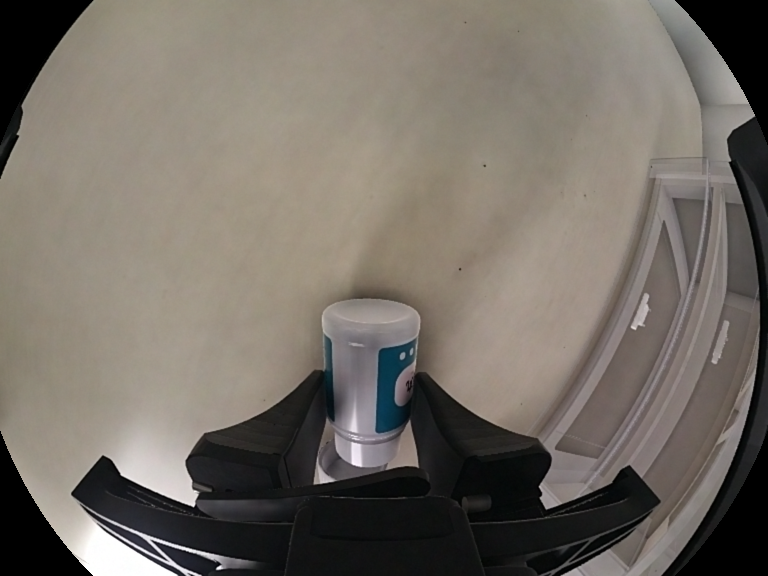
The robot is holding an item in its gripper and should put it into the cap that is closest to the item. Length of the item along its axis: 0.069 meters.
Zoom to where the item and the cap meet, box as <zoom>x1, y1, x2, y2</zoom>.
<zoom>190, 220, 460, 490</zoom>
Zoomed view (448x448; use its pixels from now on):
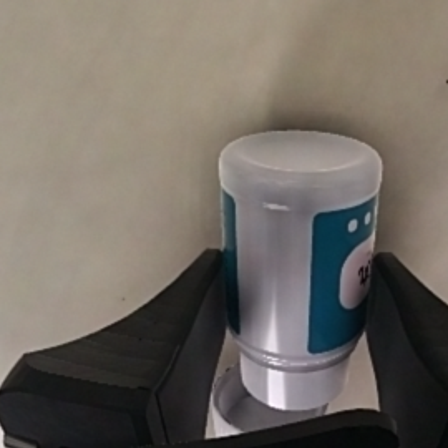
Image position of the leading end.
(295, 372)
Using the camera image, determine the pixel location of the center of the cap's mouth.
(270, 393)
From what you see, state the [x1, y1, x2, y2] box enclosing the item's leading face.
[241, 339, 348, 410]
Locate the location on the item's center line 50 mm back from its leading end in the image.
(298, 221)
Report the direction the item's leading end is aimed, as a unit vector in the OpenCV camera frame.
[-0.04, 0.98, 0.21]
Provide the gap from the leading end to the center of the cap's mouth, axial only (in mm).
9.9 mm
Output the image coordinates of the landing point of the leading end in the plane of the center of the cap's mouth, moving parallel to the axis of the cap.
(294, 394)
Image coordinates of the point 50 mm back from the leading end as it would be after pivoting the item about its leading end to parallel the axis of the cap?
(300, 221)
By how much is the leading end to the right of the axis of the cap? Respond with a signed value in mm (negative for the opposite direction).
7.1
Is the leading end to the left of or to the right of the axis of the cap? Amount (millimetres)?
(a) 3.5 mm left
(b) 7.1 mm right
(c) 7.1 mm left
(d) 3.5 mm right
b
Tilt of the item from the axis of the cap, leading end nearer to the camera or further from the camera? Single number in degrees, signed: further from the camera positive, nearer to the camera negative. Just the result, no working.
0.4
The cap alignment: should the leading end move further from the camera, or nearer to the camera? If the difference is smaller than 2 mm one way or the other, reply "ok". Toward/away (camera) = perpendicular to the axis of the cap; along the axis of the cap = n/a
ok
